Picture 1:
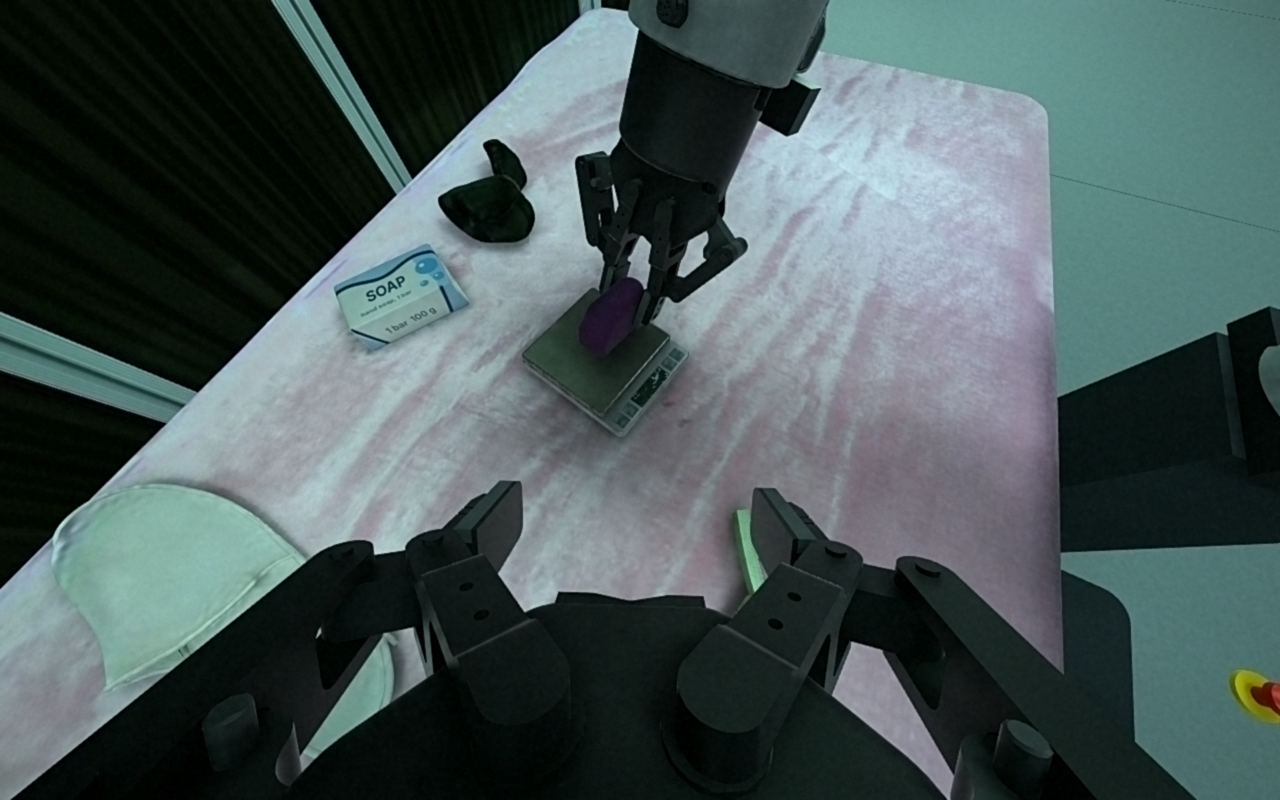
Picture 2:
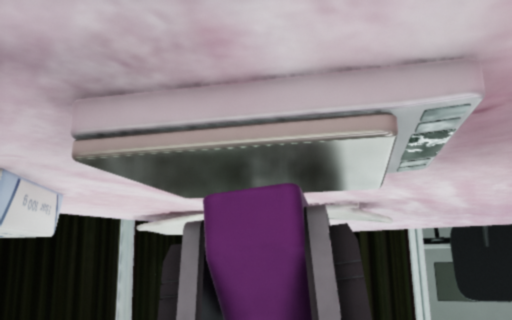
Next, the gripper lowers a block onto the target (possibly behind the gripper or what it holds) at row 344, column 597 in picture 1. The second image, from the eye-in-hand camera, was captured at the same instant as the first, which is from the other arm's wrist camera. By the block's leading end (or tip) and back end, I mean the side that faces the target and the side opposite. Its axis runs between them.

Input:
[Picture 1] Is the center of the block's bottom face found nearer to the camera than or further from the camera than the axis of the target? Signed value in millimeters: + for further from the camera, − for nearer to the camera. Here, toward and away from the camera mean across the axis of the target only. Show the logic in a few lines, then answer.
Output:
Picture 1: leading end at (613, 327), target at (597, 344)
Picture 2: leading end at (269, 212), target at (257, 177)
Let g be the gap along the axis, d the offset away from picture 1's camera, and s the offset to the right in picture 1
s ≈ 16.1 mm
In picture 1 it looks 12.2 mm out along the axis: 0.55 g + 0.84 d - 0.04 s = 12.2
In picture 2 it looks 11.6 mm out along the axis: 0.98 g - 0.09 d - 0.15 s = 11.6
Solving: g = 14.8 mm, d = 5.6 mm
Answer: 5.6
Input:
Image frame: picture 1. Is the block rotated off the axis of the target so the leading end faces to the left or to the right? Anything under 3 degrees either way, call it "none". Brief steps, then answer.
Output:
Leading end at (613, 327)
30 mm back along its center line: (616, 304)
If it were straight, that would be at (610, 305)
The difference has a component of 5.4 px to the right
At about 1.26 px/mm, that's 5.4 / 1.26 = 4.3 mm
Its back end leans asin(4.3 / 30) = 8° that way, so its leading end points to the left
Answer: left
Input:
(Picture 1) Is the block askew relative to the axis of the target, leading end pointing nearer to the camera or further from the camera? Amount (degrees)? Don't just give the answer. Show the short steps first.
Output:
Leading end at (613, 327)
30 mm back along its center line: (616, 304)
If it were straight, that would be at (610, 305)
The difference has a component of 0.3 px further from the camera
At about 1.02 px/mm, that's 0.3 / 1.02 = 0.3 mm
Its back end leans asin(0.3 / 30) = 1° that way, so its leading end points nearer to the camera
Answer: nearer, 1 degree
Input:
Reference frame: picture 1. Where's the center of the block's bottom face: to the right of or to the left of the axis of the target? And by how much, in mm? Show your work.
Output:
Leading end at (613, 327), target at (597, 344)
Gap along the axis ≈ 14.7 mm
Pushed straight on, it lands at (614, 337)
Its miss has a component of 18.0 px to the right
Scale that way ≈ 1.12 px/mm
Offset = 18.0 / 1.12 = 16.1 mm
Answer: right, 16.1 mm
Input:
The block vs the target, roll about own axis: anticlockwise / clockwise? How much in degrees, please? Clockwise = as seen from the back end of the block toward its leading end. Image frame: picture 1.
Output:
clockwise, 1 degree
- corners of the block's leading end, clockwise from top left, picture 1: (576, 340), (624, 298), (647, 315), (601, 359)
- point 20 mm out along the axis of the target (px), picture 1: (594, 331)
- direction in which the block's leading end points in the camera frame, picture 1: [-0.14, 0.44, 0.89]
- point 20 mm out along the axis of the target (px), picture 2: (258, 231)
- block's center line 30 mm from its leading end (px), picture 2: (278, 306)
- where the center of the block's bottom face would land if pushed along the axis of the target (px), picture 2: (267, 168)
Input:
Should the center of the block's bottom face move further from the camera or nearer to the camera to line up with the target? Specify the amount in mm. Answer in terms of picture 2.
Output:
further, 16.7 mm
